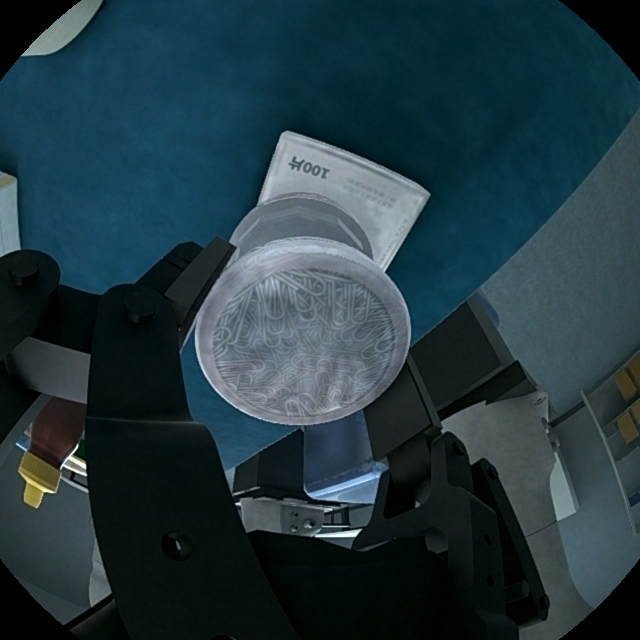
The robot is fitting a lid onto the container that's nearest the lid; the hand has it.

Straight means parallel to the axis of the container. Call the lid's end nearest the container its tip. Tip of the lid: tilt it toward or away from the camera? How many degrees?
Toward, 12°

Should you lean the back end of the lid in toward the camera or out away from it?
away

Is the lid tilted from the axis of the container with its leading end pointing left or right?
Left
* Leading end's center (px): (303, 337)
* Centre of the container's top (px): (298, 280)
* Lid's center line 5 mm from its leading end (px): (304, 347)
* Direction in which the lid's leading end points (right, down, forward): [-0.11, -0.50, 0.86]
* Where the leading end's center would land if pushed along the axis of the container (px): (305, 280)
